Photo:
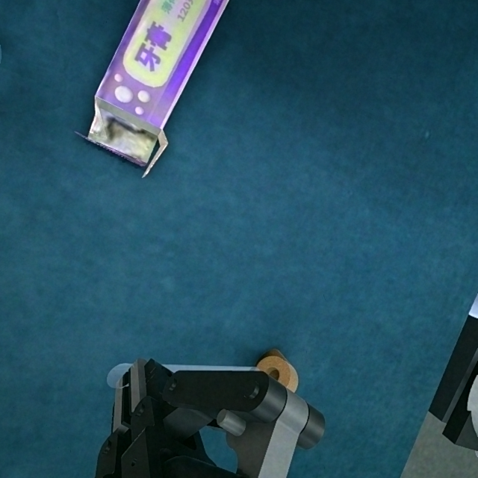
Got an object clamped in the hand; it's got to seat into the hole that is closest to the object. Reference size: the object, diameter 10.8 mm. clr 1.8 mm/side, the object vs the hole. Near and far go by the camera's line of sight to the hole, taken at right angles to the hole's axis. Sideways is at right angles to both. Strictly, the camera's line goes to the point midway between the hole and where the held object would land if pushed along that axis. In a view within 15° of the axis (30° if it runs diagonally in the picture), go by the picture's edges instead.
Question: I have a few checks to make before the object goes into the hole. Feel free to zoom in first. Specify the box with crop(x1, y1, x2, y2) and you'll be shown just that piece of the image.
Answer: crop(210, 340, 310, 440)
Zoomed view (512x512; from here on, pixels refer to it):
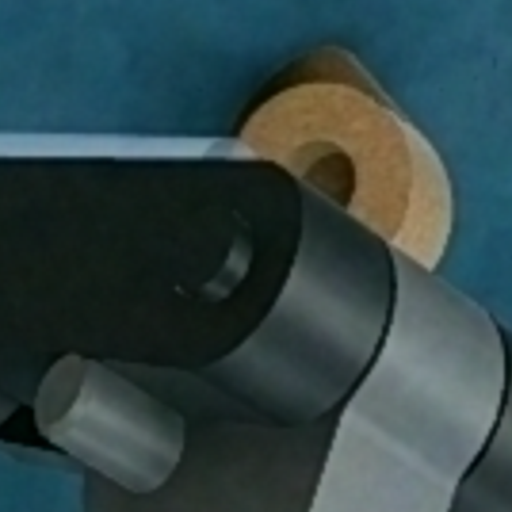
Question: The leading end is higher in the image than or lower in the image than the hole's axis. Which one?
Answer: lower
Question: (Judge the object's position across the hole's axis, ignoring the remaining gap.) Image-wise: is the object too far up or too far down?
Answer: Too far down
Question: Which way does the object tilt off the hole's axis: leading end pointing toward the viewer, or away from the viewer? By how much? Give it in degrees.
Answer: Hard to tell from this view: probably between 13° toward and 28° away. I'd look again from closer, or from another side.
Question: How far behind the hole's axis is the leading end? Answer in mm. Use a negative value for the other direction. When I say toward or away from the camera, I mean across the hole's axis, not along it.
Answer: 1.7
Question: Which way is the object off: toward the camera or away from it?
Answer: Away from the camera, 1.7 mm.
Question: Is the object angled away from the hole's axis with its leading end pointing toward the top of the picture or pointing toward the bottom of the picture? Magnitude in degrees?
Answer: Can't tell exactly from this view: probably between 38° up and 3° down. I'd look again from closer, or from another side.
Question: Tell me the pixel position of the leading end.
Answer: (228, 172)
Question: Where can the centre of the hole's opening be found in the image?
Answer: (317, 180)
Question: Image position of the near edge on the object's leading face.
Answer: (256, 188)
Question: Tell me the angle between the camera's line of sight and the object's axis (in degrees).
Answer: 20°
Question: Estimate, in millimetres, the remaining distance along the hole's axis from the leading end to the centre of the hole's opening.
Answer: 33.9 mm
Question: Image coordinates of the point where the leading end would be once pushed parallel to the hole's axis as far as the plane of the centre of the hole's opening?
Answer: (292, 209)
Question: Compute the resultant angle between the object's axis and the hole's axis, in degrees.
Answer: 11°
